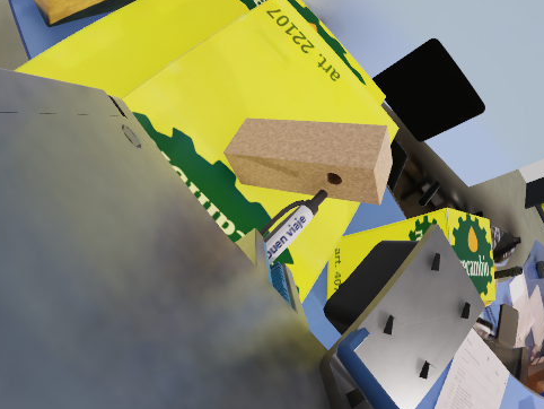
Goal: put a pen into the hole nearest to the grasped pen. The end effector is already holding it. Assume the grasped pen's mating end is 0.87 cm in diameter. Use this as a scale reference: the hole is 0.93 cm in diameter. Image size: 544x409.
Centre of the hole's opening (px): (333, 178)
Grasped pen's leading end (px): (323, 193)
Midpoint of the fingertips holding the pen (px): (254, 265)
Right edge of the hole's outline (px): (341, 182)
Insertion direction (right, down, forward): [0.42, -0.70, 0.57]
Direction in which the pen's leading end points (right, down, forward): [0.68, -0.55, 0.49]
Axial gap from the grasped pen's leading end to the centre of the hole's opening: 5.5 mm
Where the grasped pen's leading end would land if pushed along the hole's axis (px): (327, 185)
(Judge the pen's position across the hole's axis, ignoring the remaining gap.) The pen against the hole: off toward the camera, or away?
away
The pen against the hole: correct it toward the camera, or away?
toward the camera
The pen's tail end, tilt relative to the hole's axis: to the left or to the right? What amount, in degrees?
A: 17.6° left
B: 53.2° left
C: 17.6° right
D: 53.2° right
A
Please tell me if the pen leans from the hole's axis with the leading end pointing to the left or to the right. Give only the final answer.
Right
